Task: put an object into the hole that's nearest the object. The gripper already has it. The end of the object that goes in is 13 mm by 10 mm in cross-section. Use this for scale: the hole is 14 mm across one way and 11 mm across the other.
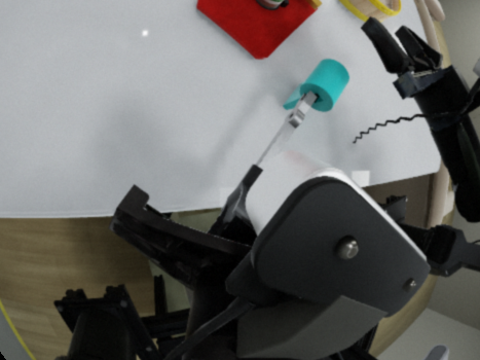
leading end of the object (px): (310, 94)
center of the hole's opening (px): (315, 98)
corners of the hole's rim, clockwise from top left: (308, 95), (316, 92), (323, 100), (314, 103)
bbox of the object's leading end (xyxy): [304, 90, 317, 99]
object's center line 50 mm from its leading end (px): (285, 132)
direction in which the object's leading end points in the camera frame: [0.57, -0.82, 0.10]
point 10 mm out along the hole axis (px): (311, 104)
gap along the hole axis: 2.1 mm
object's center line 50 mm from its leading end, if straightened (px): (285, 129)
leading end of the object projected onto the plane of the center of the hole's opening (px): (311, 93)
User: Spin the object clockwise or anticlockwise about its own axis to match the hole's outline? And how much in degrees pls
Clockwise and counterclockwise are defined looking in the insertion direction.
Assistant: Unclear from this view: somewhere between 29° clockwise and 5° anticlockwise. A closer look or another angle would help.
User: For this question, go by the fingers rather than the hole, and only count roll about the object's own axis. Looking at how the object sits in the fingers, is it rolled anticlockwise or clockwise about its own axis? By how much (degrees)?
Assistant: Unclear from this view: somewhere between 12° clockwise and 22° anticlockwise. A closer look or another angle would help.
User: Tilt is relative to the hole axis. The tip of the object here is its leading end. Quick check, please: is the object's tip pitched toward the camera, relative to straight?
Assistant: Yes
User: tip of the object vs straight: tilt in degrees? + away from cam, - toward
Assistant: -6°
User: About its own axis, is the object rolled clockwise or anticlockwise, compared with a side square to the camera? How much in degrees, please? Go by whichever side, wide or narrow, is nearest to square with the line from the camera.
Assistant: Unclear from this view: somewhere between 47° clockwise and 13° clockwise. I'd look again from closer, or from another side.
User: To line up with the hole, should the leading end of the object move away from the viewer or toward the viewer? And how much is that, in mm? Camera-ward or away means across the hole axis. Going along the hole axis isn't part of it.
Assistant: away, 2.1 mm
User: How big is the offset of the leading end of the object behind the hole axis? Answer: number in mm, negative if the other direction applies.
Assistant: -2.1
